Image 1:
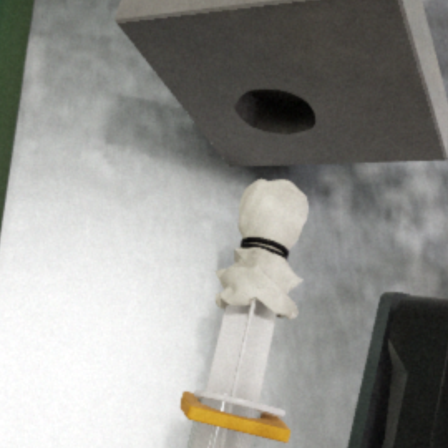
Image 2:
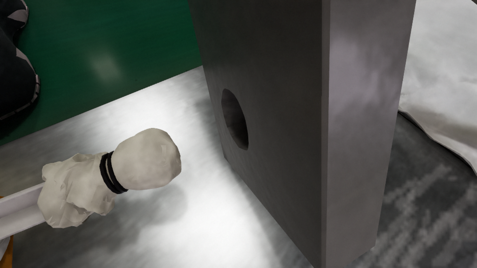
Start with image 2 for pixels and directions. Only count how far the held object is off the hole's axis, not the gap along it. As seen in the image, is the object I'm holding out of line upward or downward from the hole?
downward
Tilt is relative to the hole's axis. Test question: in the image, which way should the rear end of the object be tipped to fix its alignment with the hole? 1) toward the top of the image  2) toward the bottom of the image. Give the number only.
1
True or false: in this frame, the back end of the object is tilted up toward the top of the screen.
False
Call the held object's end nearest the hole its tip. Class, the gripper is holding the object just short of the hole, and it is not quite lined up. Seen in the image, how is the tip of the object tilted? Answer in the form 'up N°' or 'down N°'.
up 3°
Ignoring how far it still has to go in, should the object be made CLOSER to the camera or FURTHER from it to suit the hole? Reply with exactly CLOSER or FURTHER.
FURTHER
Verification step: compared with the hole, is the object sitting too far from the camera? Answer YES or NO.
NO
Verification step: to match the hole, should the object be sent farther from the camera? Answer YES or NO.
YES
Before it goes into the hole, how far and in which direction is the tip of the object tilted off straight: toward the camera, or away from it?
7° toward the camera
